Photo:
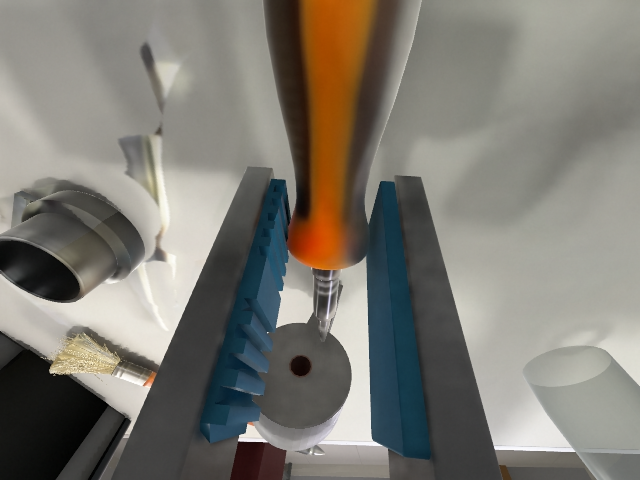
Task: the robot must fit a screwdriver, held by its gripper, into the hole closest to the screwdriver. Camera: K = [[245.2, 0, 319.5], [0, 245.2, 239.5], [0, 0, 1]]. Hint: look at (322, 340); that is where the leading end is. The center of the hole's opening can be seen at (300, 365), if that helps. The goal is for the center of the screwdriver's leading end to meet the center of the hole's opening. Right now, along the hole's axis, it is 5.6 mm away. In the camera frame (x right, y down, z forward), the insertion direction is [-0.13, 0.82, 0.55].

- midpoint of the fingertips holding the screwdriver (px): (330, 208)
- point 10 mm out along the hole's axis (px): (303, 350)
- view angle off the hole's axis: 28.9 degrees
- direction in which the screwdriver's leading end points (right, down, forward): [-0.02, 0.82, 0.56]
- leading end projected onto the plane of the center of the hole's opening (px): (320, 348)
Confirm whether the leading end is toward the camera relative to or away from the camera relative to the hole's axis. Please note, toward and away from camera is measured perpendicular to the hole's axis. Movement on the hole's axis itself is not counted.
away
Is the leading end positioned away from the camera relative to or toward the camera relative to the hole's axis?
away
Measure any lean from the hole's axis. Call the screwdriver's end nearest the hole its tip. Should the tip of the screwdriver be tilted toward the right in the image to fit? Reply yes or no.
no
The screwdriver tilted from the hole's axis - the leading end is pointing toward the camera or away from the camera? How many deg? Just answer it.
away, 1.4 degrees
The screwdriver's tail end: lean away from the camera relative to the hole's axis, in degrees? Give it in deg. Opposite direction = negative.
-1.4
